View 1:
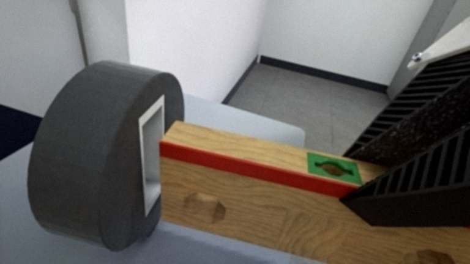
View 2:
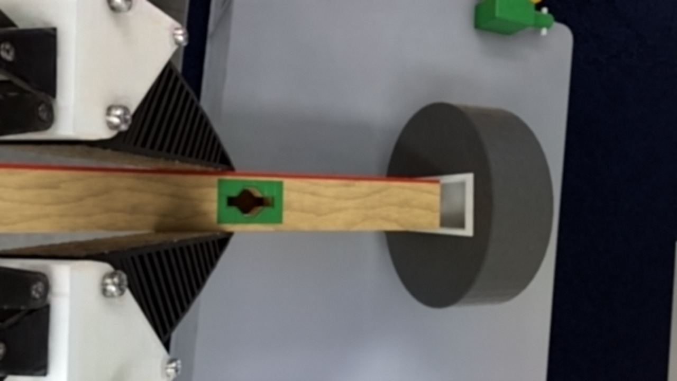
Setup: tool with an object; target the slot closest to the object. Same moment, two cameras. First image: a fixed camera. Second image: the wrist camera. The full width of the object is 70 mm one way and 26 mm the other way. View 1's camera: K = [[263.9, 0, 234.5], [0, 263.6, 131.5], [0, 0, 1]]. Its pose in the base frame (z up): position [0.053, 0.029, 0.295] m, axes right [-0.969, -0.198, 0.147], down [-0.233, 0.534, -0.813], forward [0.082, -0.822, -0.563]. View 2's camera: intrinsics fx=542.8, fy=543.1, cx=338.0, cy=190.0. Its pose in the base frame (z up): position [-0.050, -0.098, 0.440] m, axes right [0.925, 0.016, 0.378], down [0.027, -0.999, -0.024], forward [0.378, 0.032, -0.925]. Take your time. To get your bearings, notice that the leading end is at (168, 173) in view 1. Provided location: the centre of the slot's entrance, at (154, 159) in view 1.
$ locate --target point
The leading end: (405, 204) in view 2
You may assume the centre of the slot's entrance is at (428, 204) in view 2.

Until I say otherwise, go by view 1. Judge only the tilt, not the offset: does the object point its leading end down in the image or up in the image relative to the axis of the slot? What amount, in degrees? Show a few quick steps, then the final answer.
Leading end at (168, 173)
50 mm back along its center line: (239, 190)
If it were straight, that would be at (239, 191)
The difference has a component of 1.3 px up in the image
At about 1.54 px/mm, that's 1.3 / 1.54 = 0.8 mm
Its back end leans asin(0.8 / 50) = 1° that way, so its leading end points down in the image
Final answer: 1° down
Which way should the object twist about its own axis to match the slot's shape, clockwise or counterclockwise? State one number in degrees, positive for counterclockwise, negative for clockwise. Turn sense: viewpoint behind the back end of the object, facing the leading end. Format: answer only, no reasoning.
1
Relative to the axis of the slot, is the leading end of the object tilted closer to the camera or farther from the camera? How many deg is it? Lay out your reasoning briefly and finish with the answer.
If it were straight, the object would be seen about 74° from end-on
It's seen about 73° from end-on
Its back end leans 74 - 73 = 1° closer to the camera, so its leading end points farther from the camera
Final answer: 1° farther
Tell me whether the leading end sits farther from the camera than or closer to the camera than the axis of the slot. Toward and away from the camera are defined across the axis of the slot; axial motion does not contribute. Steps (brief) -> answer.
View 1: leading end at (168, 173), slot at (154, 159)
View 2: leading end at (405, 204), slot at (428, 204)
Let g be the gap along the axis, d the offset away from view 1's camera, and s the offset downward in view 1
s ≈ 6.3 mm
In view 1 it looks 11.5 mm out along the axis: 0.94 g + 0.34 d - 0.01 s = 11.5
In view 2 it looks -0.1 mm across the axis (down is positive): 0.71 d - 0.71 s = -0.1
Solving: g = 10.1 mm, d = 6.2 mm
Final answer: Farther
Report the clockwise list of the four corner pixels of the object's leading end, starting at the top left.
(175, 120), (175, 194), (161, 221), (158, 142)
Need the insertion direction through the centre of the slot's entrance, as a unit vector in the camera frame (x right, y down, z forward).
[-0.97, -0.23, 0.08]
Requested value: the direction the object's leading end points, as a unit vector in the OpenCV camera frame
[-0.97, -0.21, 0.09]
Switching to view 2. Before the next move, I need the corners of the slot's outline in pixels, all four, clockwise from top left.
(399, 183), (465, 178), (465, 230), (398, 225)
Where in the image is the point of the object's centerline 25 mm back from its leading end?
(366, 203)
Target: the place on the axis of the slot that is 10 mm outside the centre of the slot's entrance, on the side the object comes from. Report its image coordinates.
(413, 204)
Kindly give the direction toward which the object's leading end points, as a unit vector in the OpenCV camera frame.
[0.92, 0.02, 0.40]
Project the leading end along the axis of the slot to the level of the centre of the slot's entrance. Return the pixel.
(420, 204)
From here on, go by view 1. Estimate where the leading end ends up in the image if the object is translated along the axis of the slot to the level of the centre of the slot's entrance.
(154, 169)
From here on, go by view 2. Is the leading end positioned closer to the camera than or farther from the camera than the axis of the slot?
Farther
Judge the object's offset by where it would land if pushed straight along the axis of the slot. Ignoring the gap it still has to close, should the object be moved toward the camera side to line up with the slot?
Yes
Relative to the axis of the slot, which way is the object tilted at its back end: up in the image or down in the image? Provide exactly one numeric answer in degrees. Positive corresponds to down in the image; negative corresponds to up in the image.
0
